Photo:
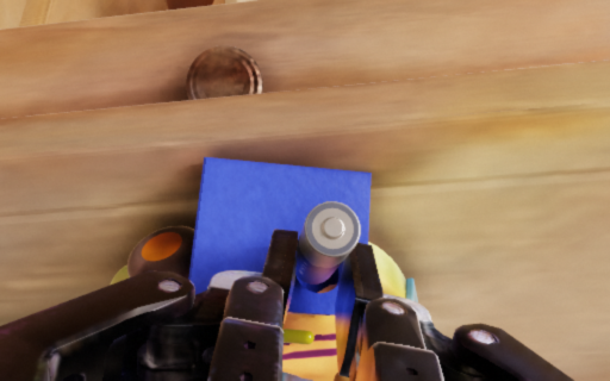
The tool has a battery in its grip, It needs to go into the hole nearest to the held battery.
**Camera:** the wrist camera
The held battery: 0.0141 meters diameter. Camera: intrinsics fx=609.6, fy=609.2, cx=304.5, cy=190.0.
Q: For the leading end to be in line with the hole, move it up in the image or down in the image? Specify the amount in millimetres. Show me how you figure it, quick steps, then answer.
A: Leading end at (313, 262), hole at (319, 268)
Gap along the axis ≈ 1.4 mm
Pushed straight in, it lands at (312, 263)
Its miss has a component of 4.7 px up in the image
Scale that way ≈ 3.06 px/mm
Offset = 4.7 / 3.06 = 1.5 mm
Final answer: Down, 1.5 mm
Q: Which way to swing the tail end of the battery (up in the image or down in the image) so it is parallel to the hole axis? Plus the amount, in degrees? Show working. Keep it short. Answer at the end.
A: Leading end at (313, 262)
50 mm back along its center line: (333, 227)
If it were straight, that would be at (332, 229)
The difference has a component of 1.5 px up in the image
At about 4.0 px/mm, that's 1.5 / 4.0 = 0.4 mm
Its tail end leans asin(0.4 / 50) = 0° that way
Final answer: 0 degrees
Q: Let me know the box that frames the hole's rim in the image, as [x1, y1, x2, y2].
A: [295, 244, 344, 292]
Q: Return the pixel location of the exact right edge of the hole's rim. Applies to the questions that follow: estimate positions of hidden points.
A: (344, 268)
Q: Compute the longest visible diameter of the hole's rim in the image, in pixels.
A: 50 px
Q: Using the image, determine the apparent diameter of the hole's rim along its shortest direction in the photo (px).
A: 48 px
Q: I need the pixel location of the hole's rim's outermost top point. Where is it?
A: (319, 243)
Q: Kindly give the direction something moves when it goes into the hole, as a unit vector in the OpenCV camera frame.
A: [-0.08, 0.28, 0.96]
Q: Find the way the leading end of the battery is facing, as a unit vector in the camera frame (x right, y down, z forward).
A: [-0.08, 0.29, 0.95]
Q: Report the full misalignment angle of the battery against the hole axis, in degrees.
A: 0 degrees
